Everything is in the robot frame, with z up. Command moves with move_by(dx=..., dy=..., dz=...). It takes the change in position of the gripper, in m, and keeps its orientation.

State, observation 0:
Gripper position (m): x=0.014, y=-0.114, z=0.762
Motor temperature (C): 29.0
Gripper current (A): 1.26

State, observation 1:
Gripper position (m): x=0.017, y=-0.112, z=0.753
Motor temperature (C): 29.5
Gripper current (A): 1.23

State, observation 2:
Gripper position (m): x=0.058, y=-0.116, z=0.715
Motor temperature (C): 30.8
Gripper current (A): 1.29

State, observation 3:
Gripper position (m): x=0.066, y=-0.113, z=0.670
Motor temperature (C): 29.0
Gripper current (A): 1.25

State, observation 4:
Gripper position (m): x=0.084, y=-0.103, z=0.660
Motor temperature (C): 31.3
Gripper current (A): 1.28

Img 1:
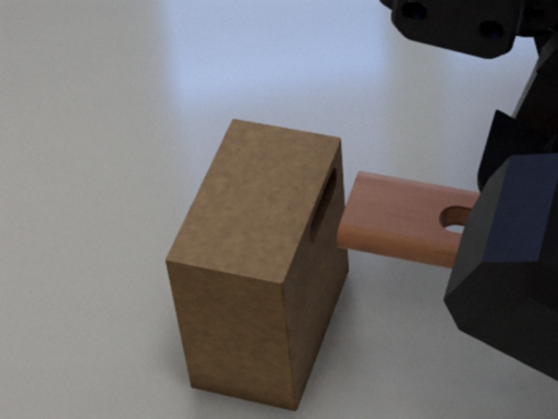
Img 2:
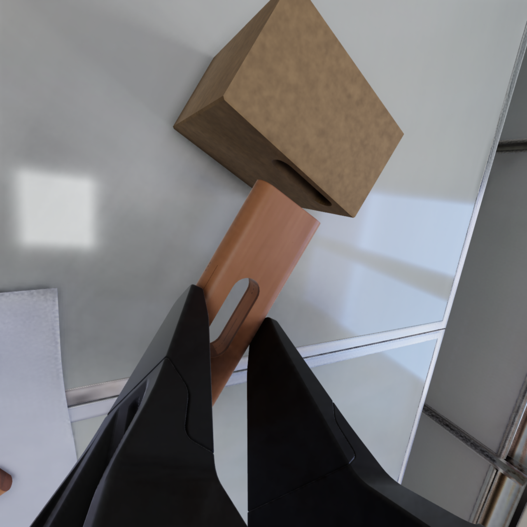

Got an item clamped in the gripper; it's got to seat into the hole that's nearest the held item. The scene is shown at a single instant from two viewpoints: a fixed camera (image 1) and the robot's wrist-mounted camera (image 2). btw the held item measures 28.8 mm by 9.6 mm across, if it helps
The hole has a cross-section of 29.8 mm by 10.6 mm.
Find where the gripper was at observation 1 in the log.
x=0.017, y=-0.112, z=0.753

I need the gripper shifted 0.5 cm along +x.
move_by(dx=0.005, dy=0.000, dz=0.000)

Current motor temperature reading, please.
31.3 C
